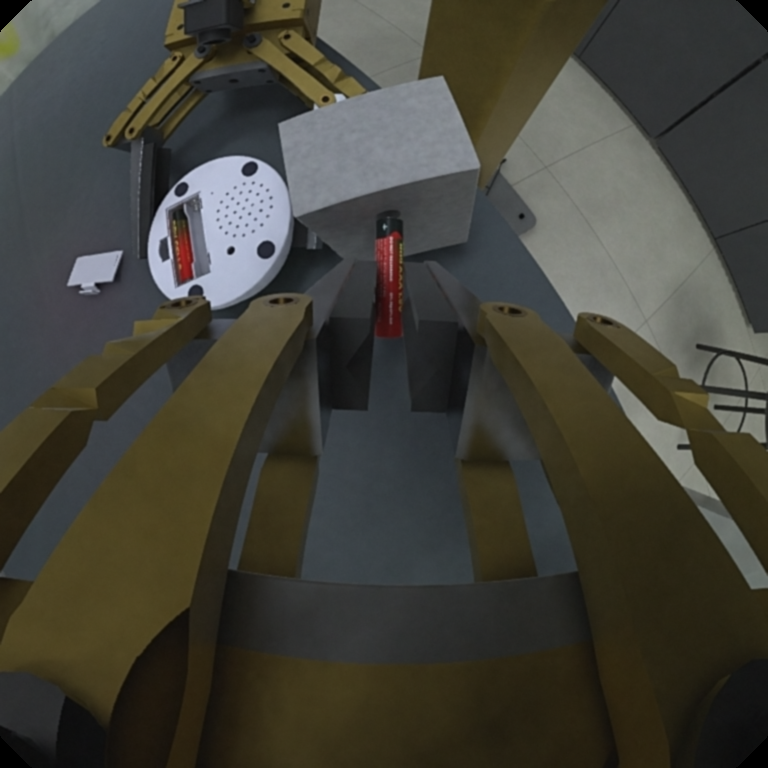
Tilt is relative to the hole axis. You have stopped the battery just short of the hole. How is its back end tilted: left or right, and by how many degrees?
Left, 14.1°
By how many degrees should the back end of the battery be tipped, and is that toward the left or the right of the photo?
14.1°, toward the right.
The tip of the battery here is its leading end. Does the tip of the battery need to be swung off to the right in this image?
No.
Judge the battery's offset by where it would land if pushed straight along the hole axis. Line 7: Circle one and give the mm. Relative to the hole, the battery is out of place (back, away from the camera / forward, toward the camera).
Forward, toward the camera, 8 mm
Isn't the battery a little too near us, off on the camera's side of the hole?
Yes
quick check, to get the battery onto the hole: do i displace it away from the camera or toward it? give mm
away from the camera, 8 mm
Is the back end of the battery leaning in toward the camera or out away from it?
away
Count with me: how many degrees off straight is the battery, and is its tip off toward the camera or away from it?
9.2 degrees, toward the camera.
